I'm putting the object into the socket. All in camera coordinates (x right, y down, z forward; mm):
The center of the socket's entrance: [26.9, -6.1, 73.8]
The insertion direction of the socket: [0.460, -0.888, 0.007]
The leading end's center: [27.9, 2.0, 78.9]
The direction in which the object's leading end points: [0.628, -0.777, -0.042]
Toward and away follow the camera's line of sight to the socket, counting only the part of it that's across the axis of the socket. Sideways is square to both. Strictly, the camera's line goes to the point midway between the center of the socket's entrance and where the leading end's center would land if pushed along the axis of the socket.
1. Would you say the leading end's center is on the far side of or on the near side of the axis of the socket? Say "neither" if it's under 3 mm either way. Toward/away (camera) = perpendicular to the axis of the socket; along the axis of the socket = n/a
Far side

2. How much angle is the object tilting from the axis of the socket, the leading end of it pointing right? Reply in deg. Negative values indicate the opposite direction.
12

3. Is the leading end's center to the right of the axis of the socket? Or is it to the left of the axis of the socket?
Right
